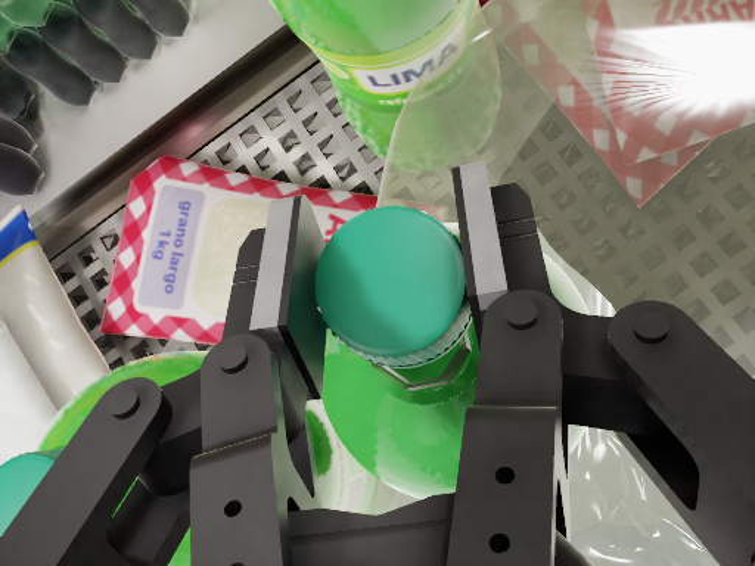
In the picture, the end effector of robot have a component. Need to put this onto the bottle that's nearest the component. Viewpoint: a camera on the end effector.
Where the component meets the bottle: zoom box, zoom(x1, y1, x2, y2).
zoom(250, 160, 550, 460)
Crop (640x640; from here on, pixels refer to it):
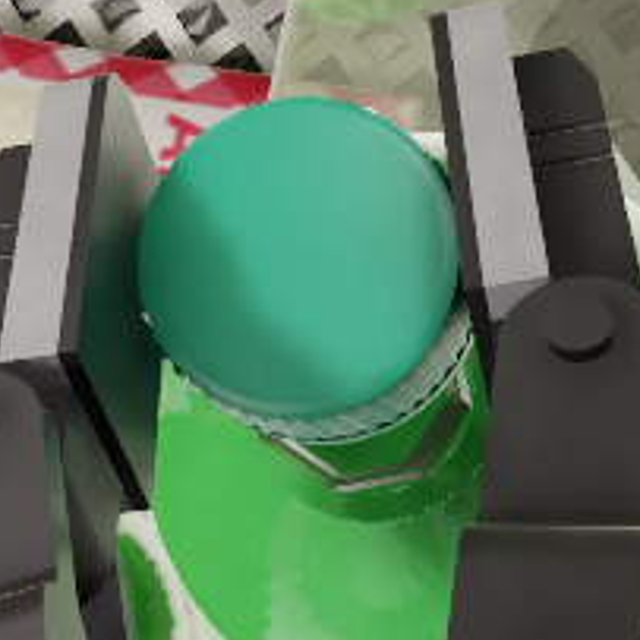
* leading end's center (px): [325, 286]
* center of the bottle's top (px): [350, 377]
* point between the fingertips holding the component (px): [293, 157]
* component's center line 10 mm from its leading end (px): [307, 266]
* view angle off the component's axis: 14.5°
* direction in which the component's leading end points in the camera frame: [0.20, 0.20, 0.96]
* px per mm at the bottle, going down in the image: 8.6
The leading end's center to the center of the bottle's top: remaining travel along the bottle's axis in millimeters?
Unclear when looking along the axis: probably 20 to 41 mm. A look from the side would help.
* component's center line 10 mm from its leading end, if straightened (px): [306, 270]
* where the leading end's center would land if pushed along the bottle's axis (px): [372, 326]
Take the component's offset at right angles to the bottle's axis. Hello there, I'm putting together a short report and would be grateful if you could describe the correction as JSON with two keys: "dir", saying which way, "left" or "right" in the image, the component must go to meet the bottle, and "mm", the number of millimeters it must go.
{"dir": "left", "mm": 3}
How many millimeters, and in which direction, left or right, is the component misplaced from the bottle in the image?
3 mm, right
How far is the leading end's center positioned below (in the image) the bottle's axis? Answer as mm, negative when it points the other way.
-6
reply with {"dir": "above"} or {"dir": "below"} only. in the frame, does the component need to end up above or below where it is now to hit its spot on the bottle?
{"dir": "below"}
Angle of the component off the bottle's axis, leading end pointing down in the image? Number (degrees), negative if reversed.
1.9
